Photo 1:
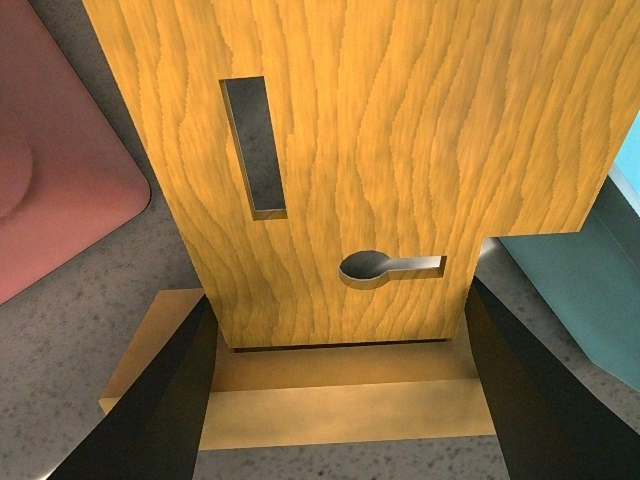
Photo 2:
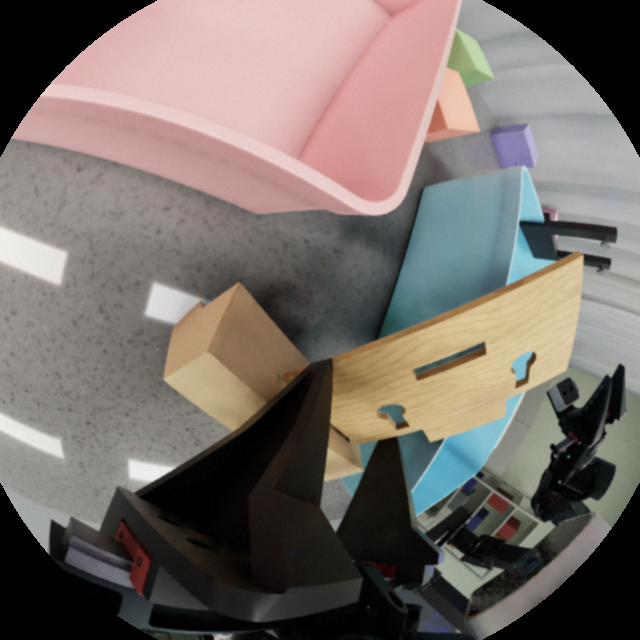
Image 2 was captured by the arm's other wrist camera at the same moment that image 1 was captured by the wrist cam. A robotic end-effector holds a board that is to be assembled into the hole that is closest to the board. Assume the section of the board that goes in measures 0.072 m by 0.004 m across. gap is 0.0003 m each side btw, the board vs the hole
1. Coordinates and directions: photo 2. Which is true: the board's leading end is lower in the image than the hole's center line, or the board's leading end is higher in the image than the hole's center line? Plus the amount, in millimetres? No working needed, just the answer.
lower, 2 mm

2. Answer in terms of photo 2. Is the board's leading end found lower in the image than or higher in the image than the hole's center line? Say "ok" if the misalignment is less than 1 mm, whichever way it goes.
lower

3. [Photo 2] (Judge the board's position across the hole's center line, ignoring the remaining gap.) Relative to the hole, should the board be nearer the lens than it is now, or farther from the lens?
Farther

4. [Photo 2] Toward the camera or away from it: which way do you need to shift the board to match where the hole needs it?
Away

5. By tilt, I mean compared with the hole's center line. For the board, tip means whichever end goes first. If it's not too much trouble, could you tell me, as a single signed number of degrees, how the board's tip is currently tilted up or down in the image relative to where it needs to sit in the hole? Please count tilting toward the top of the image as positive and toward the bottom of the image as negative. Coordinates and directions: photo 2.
+6°

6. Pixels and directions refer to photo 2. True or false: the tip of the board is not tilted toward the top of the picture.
False

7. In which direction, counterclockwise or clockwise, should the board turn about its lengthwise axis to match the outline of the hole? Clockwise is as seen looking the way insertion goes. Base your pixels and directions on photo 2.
counterclockwise

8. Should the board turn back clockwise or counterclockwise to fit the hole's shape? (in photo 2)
counterclockwise

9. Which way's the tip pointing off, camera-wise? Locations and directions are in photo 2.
Away from the camera.

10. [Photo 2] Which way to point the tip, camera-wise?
Toward the camera.
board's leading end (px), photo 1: (340, 338)
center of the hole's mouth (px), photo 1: (340, 341)
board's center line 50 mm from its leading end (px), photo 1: (331, 212)
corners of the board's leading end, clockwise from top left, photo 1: (231, 338), (451, 327), (455, 338), (229, 348)
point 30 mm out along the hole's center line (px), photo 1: (338, 267)
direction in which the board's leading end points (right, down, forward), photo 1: [0.08, 0.76, 0.65]
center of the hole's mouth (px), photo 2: (319, 415)
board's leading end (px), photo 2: (326, 416)
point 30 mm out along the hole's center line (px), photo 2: (372, 394)
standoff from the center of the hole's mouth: 4 mm
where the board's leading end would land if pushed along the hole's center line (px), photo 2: (319, 418)
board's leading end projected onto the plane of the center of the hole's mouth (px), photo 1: (340, 346)
